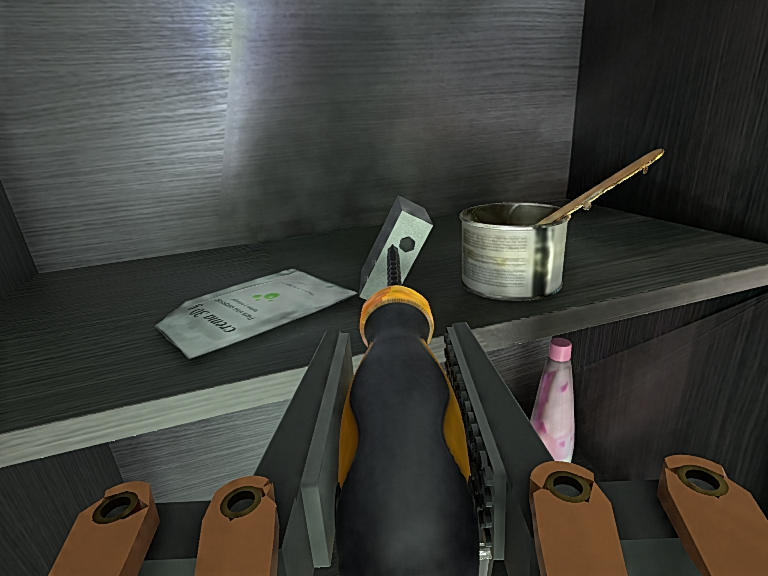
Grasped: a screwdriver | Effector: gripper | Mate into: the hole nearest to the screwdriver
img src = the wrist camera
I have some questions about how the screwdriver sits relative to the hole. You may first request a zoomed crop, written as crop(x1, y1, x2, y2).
crop(350, 170, 450, 270)
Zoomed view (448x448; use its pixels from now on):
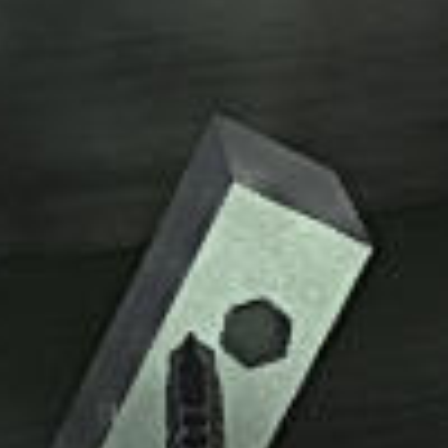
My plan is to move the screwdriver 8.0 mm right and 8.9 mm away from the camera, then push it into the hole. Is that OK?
Not yet. Swing the screwdriver's tail end 2.0° right and 4.5° towards the camera, pivoting on its leading end. Then make that move, and guide it straight in.
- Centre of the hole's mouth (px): (256,333)
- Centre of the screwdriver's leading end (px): (190,339)
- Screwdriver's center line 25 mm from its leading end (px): (195,428)
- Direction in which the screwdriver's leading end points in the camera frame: [0.00, -0.46, 0.89]
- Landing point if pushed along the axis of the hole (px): (183,280)
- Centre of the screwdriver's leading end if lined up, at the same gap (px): (272,397)
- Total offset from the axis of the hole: 11.9 mm
